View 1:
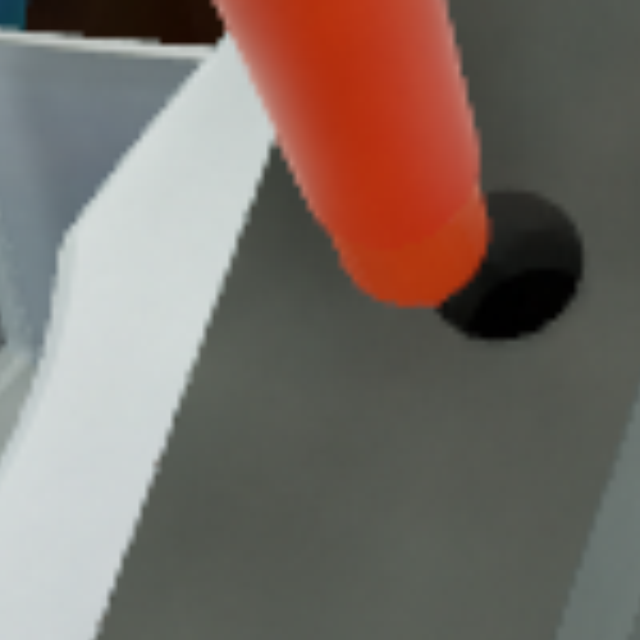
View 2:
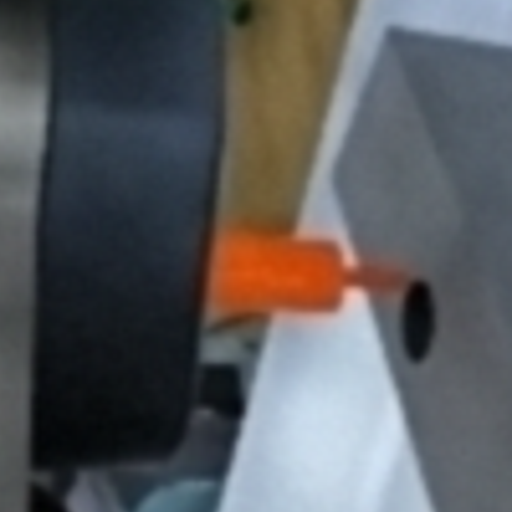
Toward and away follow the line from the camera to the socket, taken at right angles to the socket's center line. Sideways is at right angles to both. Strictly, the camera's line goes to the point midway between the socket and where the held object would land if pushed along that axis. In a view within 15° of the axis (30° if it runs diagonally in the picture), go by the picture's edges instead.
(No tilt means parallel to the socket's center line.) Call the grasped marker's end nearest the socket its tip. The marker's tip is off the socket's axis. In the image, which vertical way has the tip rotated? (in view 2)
Up
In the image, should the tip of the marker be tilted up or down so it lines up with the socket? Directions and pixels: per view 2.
down
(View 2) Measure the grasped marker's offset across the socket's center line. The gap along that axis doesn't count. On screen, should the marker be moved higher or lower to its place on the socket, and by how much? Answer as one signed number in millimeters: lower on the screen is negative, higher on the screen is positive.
-4.2 mm
